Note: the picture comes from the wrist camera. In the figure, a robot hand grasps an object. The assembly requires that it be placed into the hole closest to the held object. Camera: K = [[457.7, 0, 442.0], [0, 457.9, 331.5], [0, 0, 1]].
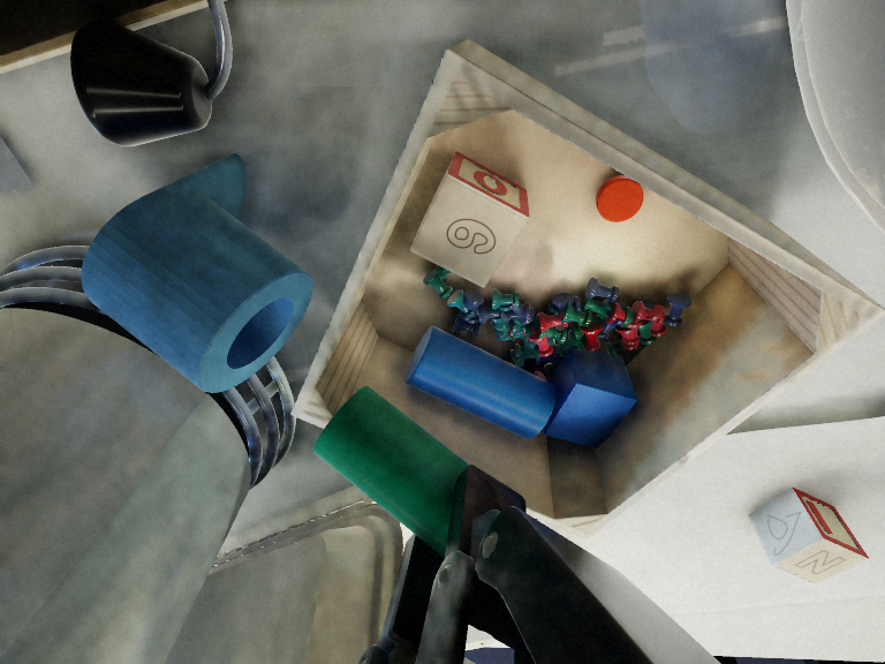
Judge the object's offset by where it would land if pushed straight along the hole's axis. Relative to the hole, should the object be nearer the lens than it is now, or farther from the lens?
Nearer

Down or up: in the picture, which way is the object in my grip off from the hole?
down
